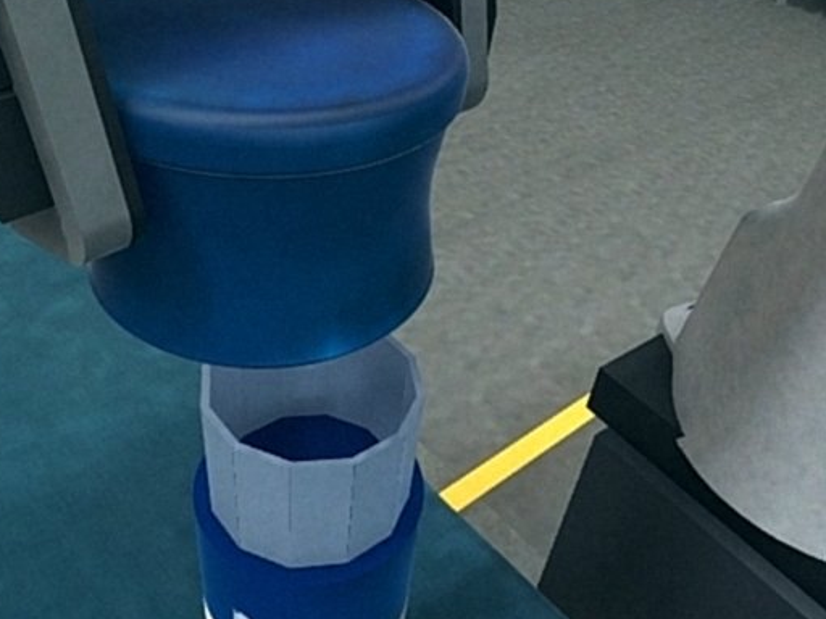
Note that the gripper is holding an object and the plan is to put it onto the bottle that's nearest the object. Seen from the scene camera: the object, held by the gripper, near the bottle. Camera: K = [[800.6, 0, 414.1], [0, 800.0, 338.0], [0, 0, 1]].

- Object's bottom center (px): [267, 255]
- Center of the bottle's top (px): [313, 381]
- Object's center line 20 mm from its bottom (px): [262, 122]
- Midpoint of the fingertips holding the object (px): [264, 124]
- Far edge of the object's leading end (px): [270, 169]
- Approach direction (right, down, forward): [-0.10, 0.74, 0.66]
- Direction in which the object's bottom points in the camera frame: [-0.10, 0.75, 0.66]
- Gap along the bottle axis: 34.1 mm
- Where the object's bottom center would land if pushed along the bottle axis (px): [271, 419]
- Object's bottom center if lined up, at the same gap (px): [317, 220]

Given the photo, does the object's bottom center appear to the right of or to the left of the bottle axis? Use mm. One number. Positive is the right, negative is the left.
-7.2

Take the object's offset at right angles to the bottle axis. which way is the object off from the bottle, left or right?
left

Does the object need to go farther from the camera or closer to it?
Farther from the camera, by 9.0 mm.

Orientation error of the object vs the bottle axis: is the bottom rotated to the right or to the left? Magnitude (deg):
Right, 0.4 degrees
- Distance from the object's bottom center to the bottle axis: 11.5 mm
